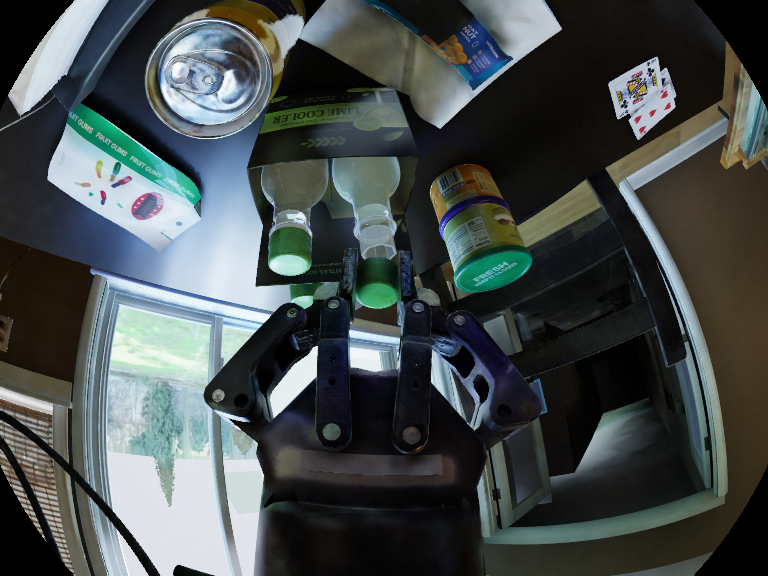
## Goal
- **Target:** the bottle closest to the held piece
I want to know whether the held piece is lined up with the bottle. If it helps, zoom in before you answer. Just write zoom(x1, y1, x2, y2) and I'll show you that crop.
zoom(320, 220, 430, 330)
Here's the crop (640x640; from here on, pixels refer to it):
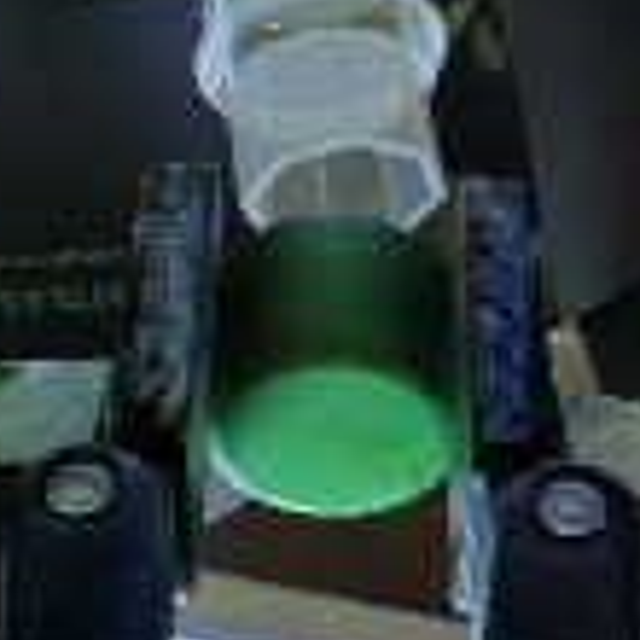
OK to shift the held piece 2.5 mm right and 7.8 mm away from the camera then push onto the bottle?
No. That move goes the wrong way. Tilt the held piece's rear end 7.6° right and 15.2° away from the camera, pivoting on its leading end. Shift the held piece 2.5 mm right and 7.8 mm towards the camera. Then slide it straight on.
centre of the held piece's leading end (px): (335, 307)
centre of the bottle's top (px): (343, 197)
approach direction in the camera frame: [-0.14, -0.89, 0.44]
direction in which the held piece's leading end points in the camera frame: [0.01, -0.75, 0.66]
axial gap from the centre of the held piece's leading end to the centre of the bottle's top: 7.7 mm
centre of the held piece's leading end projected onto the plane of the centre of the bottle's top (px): (325, 242)
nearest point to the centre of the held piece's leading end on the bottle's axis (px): (354, 263)
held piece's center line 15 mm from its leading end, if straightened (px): (355, 441)
